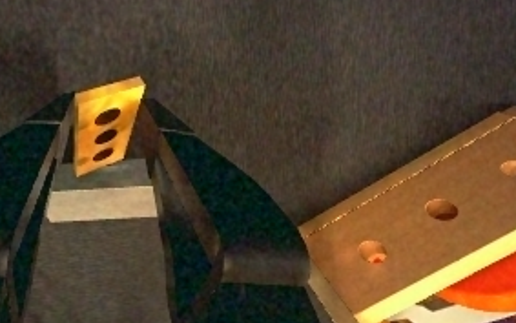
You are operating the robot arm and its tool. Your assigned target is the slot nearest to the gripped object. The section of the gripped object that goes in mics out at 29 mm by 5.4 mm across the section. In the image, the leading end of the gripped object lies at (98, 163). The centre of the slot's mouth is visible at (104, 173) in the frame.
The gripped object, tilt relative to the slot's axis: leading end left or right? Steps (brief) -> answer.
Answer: Leading end at (98, 163)
50 mm back along its center line: (106, 116)
If it were straight, that would be at (86, 111)
The difference has a component of 18.6 px right
At about 2.16 px/mm, that's 18.6 / 2.16 = 8.6 mm
Its tail end leans asin(8.6 / 50) = 10° that way, so its leading end points left
Answer: Left
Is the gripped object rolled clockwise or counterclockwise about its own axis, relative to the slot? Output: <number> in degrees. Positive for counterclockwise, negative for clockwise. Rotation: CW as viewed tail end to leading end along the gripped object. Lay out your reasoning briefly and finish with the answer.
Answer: Across its leading end, its midline runs from (75, 172) to (121, 154)
Matched to the slot, that would run from (74, 162) to (123, 164)
So it's rolled about 23° counterclockwise
Answer: 23
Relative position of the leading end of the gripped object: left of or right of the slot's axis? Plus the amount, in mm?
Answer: Left, 2.1 mm
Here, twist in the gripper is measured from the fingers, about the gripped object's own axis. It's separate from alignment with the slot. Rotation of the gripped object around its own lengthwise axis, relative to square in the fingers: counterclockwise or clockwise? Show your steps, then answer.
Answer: Across its leading end, its midline runs from (75, 172) to (121, 154)
Square in the fingers, that would run from (74, 161) to (123, 165)
So it's rolled about 26° counterclockwise
Answer: Counterclockwise
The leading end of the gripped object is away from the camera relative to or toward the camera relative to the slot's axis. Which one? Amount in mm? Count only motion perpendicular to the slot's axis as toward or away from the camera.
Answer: Toward, 5.0 mm
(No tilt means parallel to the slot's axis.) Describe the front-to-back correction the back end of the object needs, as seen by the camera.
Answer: Leaning away from the camera
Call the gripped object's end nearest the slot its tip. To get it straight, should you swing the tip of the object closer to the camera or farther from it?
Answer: closer
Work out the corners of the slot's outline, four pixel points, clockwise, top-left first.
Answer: (79, 167), (130, 164), (131, 179), (78, 182)
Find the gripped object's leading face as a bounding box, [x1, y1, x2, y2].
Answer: [73, 150, 123, 177]
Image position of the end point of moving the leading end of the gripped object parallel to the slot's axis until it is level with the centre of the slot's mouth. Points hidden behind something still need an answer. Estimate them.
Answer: (103, 181)
